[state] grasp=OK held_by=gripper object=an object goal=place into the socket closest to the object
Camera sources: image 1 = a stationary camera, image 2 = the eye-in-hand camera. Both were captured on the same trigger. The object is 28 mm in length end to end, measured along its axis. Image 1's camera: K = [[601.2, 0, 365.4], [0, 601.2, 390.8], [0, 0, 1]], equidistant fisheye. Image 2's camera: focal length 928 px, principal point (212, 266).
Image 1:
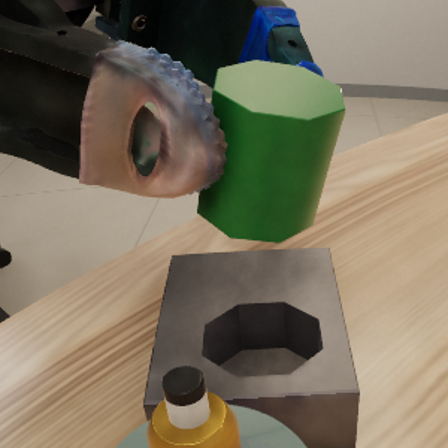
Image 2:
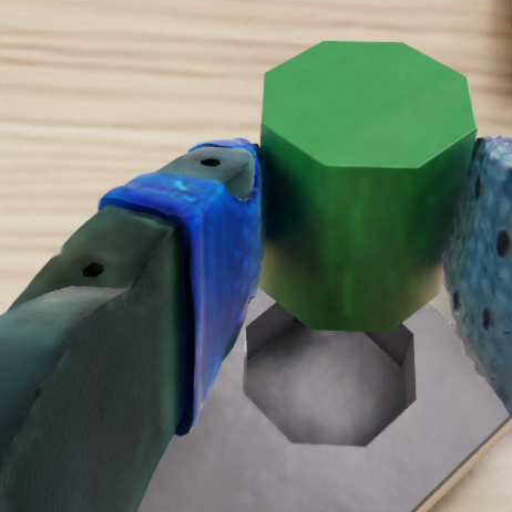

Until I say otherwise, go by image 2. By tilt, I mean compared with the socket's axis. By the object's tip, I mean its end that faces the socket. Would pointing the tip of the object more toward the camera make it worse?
Yes
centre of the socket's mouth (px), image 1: (262, 336)
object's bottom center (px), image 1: (255, 205)
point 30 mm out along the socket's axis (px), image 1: (256, 226)
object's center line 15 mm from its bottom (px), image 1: (267, 145)
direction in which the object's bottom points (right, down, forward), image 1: [-0.27, 0.59, 0.76]
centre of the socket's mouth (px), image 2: (328, 362)
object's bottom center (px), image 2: (347, 265)
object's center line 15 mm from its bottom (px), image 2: (356, 183)
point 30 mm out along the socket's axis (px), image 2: (342, 282)
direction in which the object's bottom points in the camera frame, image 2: [0.03, 0.68, 0.73]
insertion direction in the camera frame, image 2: [0.04, 0.47, 0.88]
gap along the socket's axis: 35.0 mm
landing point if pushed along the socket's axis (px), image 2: (330, 362)
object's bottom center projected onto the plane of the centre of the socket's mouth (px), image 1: (261, 337)
